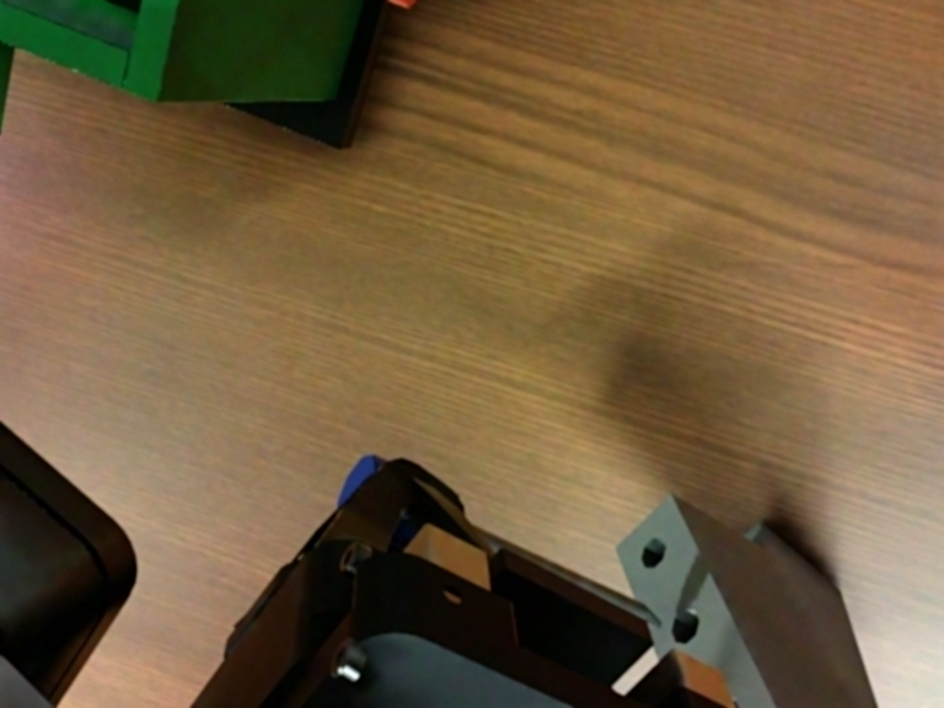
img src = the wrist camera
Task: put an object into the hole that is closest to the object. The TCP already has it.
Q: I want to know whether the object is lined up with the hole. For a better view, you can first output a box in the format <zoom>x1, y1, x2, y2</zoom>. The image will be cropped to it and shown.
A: <zoom>610, 560, 740, 690</zoom>
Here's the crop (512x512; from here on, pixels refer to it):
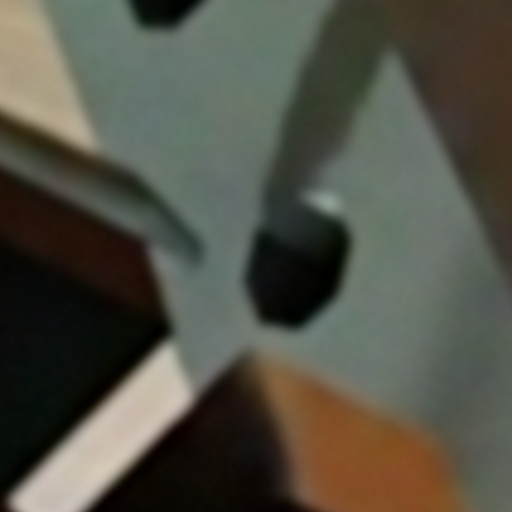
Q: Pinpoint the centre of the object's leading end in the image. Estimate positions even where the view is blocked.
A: [193, 257]
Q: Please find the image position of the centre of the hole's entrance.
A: [296, 261]
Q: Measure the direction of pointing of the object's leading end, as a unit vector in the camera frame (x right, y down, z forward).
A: [0.81, 0.44, 0.38]
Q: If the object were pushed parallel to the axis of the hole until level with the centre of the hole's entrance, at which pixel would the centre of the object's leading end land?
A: [239, 280]
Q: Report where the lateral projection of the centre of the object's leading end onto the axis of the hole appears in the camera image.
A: [250, 237]
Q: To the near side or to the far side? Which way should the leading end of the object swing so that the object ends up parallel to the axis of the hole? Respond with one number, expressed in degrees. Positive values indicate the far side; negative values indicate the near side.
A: 2.7
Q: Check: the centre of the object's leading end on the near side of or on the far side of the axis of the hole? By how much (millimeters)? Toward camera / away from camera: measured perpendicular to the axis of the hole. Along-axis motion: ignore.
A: far side, 4.1 mm
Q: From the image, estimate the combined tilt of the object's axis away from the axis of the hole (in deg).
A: 3.4°
